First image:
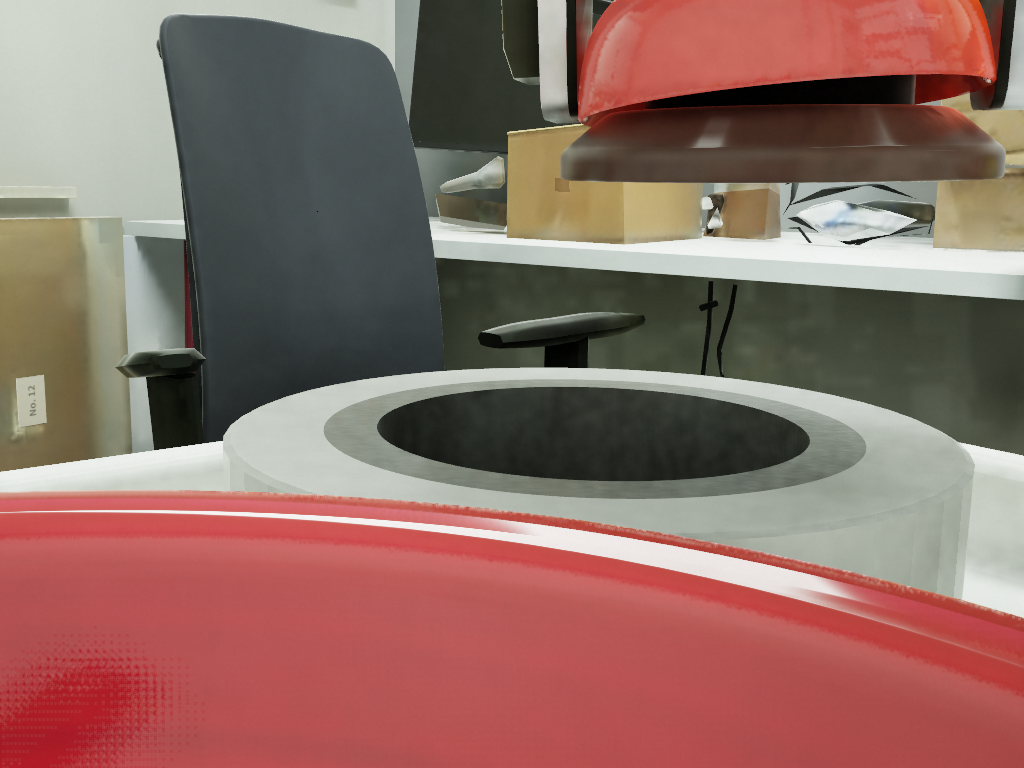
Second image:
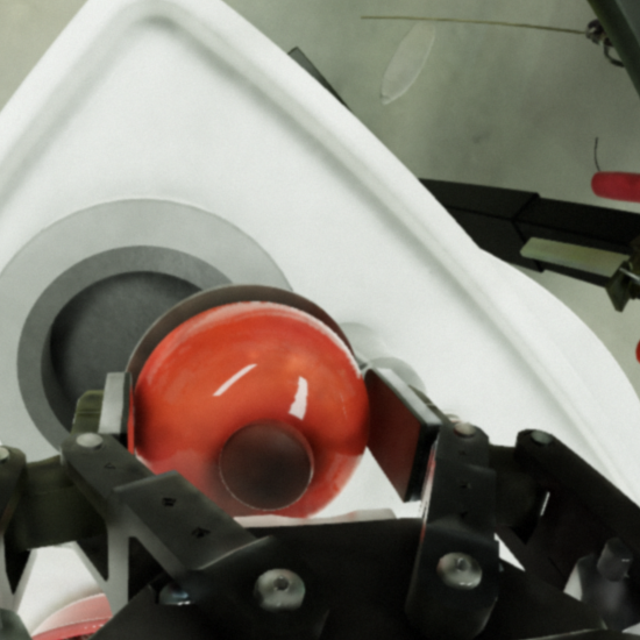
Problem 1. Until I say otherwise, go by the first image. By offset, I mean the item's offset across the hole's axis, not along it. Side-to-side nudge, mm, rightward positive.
-29 mm

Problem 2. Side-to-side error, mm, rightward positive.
29 mm

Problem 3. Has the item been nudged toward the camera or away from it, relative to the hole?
Away from it
